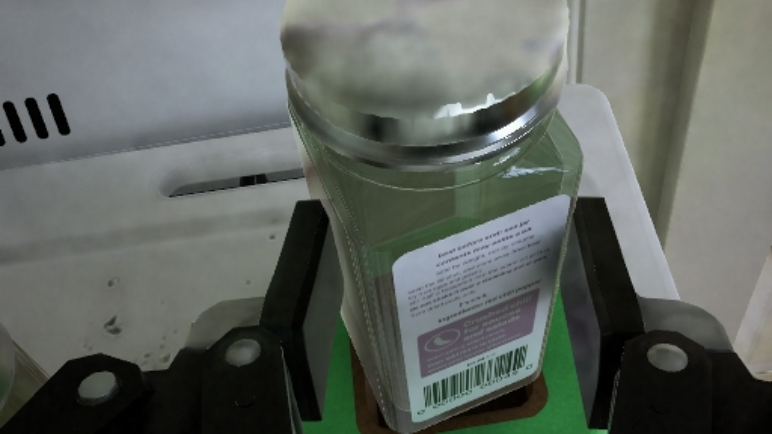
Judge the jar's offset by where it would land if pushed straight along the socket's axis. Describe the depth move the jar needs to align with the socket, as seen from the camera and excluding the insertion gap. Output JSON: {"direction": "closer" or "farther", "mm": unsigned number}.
{"direction": "farther", "mm": 2}
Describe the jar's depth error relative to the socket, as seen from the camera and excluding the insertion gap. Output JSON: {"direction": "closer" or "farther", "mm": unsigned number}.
{"direction": "closer", "mm": 2}
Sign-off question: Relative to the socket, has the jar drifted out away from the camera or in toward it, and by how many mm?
In toward the camera, 2 mm
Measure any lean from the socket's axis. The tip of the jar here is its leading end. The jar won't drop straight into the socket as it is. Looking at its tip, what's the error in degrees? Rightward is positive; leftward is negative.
-4°
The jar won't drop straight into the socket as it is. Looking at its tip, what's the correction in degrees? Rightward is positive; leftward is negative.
+4°
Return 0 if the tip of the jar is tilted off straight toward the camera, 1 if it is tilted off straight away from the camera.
1
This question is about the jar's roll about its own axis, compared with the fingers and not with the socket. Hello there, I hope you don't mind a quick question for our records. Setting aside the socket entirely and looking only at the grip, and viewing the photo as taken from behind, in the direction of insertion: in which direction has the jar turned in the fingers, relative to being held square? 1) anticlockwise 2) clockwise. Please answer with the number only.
1
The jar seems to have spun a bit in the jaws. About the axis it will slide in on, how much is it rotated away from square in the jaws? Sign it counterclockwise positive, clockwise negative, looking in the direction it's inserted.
24°
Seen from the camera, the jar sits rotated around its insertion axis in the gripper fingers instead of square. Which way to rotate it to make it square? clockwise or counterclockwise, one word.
clockwise
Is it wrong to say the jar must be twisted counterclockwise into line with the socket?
Yes
